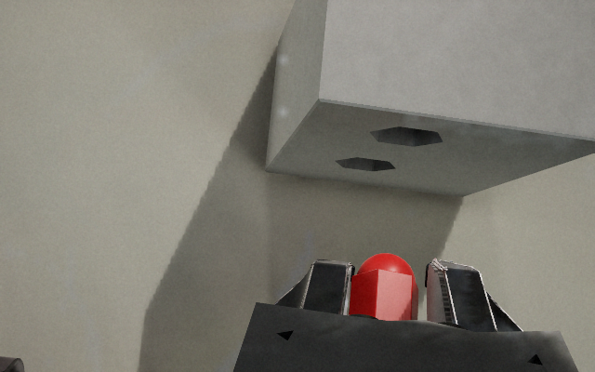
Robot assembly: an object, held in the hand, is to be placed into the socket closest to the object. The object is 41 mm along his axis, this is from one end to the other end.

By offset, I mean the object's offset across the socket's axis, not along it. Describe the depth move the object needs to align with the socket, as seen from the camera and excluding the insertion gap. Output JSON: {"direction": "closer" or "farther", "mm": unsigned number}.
{"direction": "farther", "mm": 5.7}
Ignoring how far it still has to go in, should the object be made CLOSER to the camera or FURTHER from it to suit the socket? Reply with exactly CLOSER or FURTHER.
FURTHER
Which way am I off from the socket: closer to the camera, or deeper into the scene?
Closer to the camera.
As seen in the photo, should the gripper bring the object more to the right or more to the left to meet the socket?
It should bring it more to the right.
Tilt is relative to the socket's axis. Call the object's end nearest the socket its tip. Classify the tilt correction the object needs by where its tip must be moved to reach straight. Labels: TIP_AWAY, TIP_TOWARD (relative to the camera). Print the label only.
TIP_TOWARD
